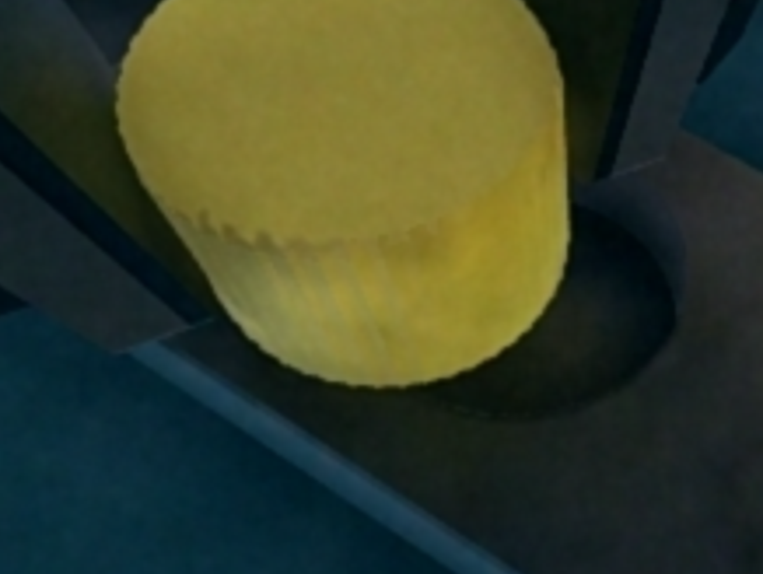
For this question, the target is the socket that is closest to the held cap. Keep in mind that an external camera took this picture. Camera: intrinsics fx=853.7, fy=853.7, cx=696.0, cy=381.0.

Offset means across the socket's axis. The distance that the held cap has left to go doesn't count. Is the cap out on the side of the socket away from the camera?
Yes
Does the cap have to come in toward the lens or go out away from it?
in
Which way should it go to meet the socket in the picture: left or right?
Right
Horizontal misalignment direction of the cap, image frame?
left
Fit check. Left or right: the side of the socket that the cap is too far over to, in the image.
Left
